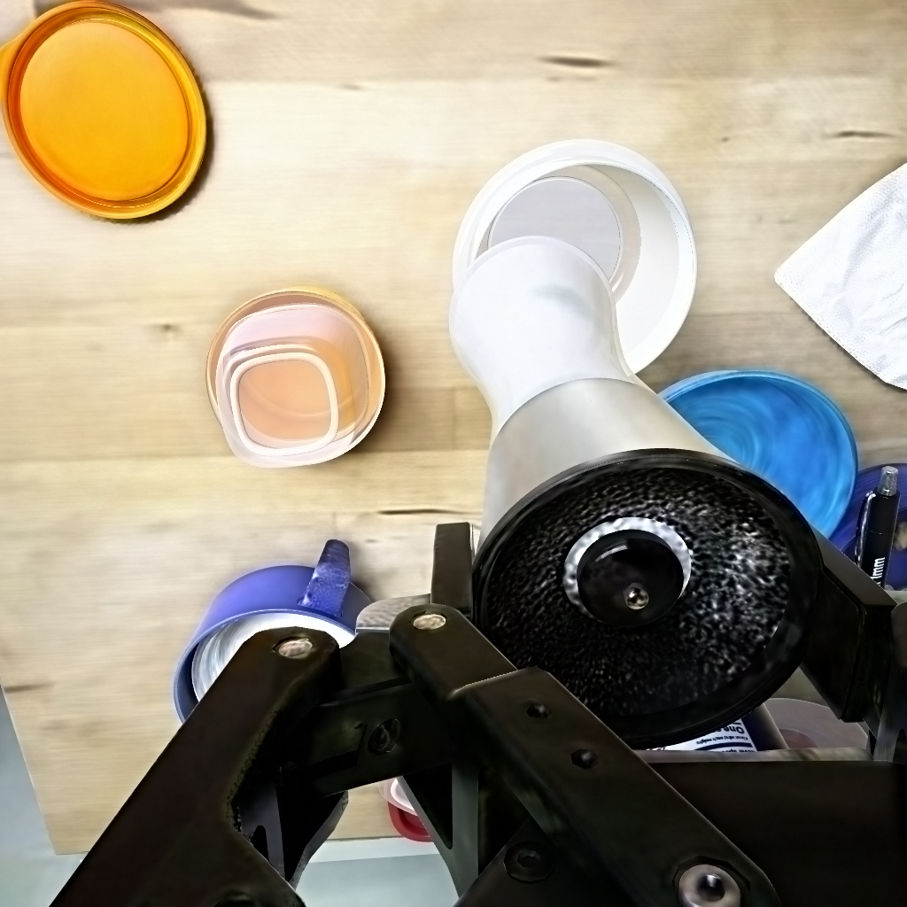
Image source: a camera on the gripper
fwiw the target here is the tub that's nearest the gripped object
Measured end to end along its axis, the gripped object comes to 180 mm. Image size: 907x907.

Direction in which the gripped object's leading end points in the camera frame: [-0.02, -0.43, 0.90]
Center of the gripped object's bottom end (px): (531, 319)
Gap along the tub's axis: 3.4 mm
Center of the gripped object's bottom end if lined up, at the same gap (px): (586, 284)
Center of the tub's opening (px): (584, 282)
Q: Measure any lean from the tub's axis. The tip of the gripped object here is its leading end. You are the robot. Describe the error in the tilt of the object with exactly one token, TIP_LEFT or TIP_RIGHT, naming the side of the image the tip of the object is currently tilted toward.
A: TIP_RIGHT
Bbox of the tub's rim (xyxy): [473, 164, 693, 388]
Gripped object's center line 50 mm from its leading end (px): (548, 364)
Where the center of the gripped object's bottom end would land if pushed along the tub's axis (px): (530, 317)
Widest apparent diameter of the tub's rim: 229 px
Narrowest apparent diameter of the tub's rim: 211 px
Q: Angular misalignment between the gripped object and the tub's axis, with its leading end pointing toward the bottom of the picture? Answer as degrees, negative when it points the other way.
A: -1
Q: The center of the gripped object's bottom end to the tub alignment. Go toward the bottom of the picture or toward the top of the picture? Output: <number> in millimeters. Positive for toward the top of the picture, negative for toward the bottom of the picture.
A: 12.9
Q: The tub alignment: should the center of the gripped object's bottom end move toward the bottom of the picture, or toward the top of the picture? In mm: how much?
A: Up, 12.9 mm
